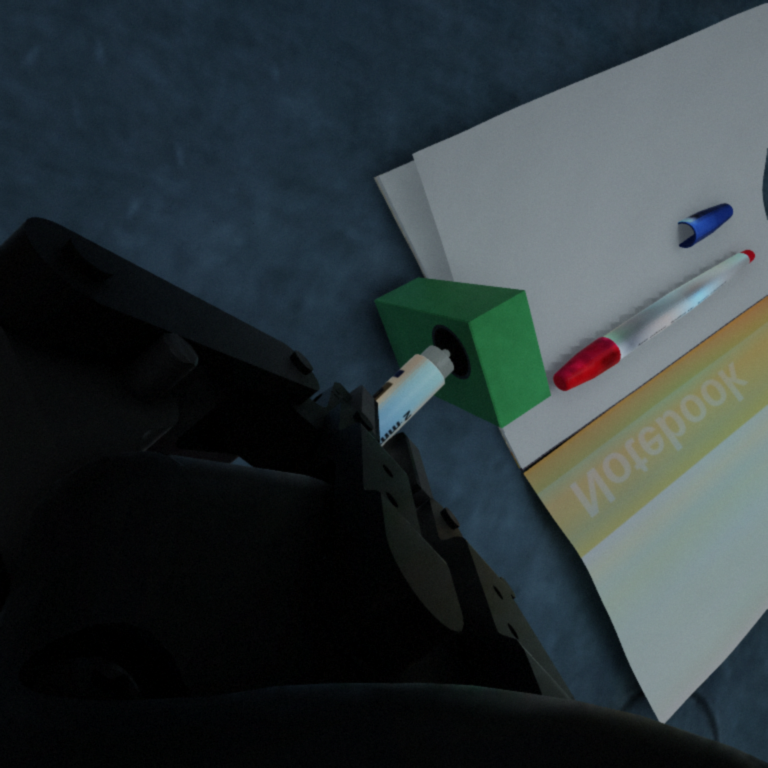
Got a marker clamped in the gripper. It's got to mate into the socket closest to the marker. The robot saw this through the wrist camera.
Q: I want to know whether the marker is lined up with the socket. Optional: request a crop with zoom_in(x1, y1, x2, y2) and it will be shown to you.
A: zoom_in(300, 240, 530, 470)
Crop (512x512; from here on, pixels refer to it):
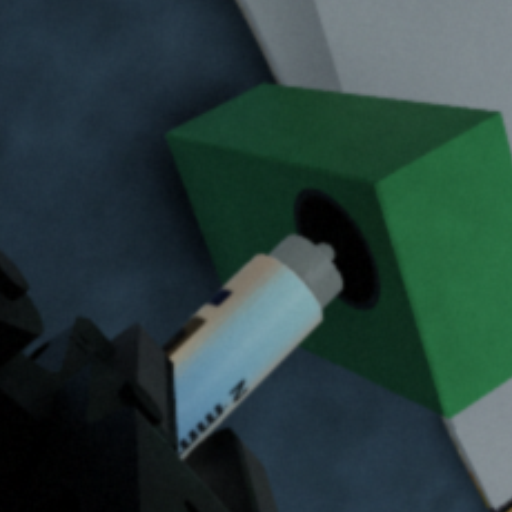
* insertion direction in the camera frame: [0.83, -0.48, 0.30]
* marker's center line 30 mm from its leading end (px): (184, 390)
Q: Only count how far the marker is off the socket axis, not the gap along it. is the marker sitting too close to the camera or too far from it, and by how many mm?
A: too close to the camera, 7.6 mm
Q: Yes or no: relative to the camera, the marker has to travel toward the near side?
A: No
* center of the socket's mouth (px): (335, 250)
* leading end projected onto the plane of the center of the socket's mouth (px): (352, 234)
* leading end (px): (330, 247)
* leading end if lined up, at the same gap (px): (314, 262)
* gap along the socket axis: 4.1 mm
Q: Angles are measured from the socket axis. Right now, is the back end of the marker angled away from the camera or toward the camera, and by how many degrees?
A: Away from the camera, 3 degrees
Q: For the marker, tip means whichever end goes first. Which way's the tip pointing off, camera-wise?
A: Toward the camera.
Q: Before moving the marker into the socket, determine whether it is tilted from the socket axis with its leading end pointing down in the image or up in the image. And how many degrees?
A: up, 13°
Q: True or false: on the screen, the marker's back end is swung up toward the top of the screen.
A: False
